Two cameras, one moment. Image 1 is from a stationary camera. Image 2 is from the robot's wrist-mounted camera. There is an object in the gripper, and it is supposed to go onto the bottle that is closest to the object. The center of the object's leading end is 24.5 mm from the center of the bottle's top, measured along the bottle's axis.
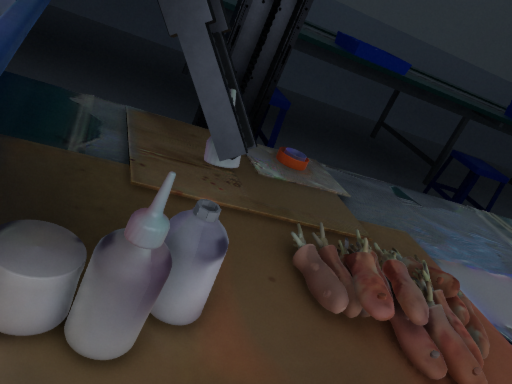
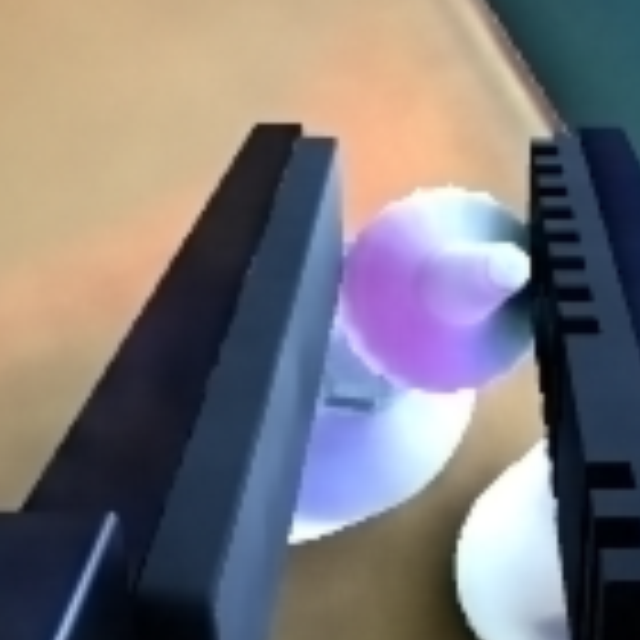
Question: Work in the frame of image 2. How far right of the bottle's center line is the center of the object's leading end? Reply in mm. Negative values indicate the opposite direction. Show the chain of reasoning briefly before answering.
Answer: Lower end at (432, 295), bottle at (359, 341)
Gap along the axis ≈ 24.5 mm
Pushed straight on, it lands at (402, 357)
Its miss has a component of 43.7 px right
Scale that way ≈ 9.58 px/mm
Offset = 43.7 / 9.58 = 4.6 mm
Answer: +4.6
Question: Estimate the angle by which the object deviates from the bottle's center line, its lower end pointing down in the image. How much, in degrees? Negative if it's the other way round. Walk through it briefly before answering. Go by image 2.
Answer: Lower end at (432, 295)
30 mm back along its center line: (487, 270)
If it were straight, that would be at (492, 168)
The difference has a component of 98.7 px down in the image
At about 15.13 px/mm, that's 98.7 / 15.13 = 6.5 mm
Its top leans asin(6.5 / 30) = 13° that way, so its lower end points up in the image
Answer: -13
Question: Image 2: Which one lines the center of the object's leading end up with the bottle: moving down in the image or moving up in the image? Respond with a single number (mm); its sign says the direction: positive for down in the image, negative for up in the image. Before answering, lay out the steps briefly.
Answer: Lower end at (432, 295), bottle at (359, 341)
Gap along the axis ≈ 24.5 mm
Pushed straight on, it lands at (402, 357)
Its miss has a component of 14.3 px down in the image
Scale that way ≈ 9.33 px/mm
Offset = 14.3 / 9.33 = 1.5 mm
Answer: -1.5
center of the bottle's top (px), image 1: (209, 205)
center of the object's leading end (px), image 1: (221, 163)
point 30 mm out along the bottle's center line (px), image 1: (231, 152)
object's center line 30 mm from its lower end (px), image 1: (232, 100)
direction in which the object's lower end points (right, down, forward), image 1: [-0.18, 0.92, 0.36]
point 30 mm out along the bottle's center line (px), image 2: (385, 256)
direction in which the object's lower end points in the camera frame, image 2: [-0.19, 0.08, 0.98]
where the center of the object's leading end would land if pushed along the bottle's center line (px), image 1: (203, 207)
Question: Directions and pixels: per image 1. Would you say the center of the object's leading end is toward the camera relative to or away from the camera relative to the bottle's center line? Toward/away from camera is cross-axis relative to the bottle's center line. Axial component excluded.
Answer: toward
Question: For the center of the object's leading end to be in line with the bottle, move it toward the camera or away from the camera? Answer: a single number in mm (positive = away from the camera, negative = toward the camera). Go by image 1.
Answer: +4.2
